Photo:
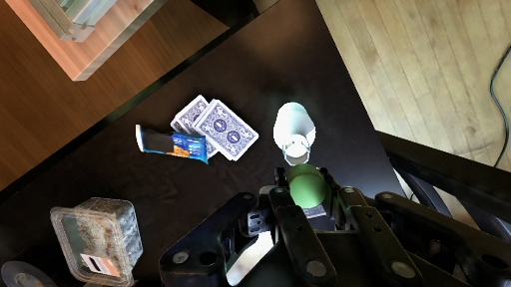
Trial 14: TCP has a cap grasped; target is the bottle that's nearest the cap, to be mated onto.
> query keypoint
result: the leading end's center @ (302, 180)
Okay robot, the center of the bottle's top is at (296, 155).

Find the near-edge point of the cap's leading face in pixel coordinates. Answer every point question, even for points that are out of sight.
(300, 163)
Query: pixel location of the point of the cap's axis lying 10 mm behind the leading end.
(305, 187)
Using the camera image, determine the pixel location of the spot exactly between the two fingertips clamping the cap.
(300, 178)
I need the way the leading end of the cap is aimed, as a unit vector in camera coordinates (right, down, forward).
[0.03, -0.29, 0.96]
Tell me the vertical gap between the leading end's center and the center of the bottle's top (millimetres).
31.6
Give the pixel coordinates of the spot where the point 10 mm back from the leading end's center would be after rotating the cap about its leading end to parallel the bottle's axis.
(303, 187)
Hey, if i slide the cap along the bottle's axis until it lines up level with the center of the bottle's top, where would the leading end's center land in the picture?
(299, 162)
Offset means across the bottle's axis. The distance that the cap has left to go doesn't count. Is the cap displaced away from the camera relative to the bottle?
Yes
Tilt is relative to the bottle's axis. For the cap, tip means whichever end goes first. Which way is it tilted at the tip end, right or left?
left
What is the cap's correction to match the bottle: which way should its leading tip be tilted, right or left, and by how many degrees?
Right, 7 degrees
